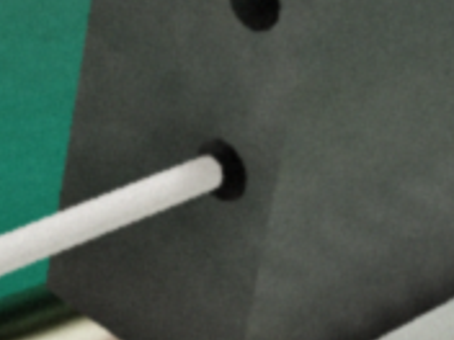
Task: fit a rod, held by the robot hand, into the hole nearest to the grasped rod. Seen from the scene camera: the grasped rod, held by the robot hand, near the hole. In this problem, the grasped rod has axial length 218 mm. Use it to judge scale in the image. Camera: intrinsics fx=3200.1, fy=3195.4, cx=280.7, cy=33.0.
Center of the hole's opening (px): (221, 170)
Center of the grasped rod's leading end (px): (212, 170)
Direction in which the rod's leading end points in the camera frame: [0.63, -0.23, 0.74]
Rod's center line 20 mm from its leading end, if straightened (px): (110, 217)
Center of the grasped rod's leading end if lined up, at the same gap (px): (213, 173)
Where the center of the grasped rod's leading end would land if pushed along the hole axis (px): (220, 167)
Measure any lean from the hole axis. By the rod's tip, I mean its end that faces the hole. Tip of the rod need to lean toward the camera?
Yes
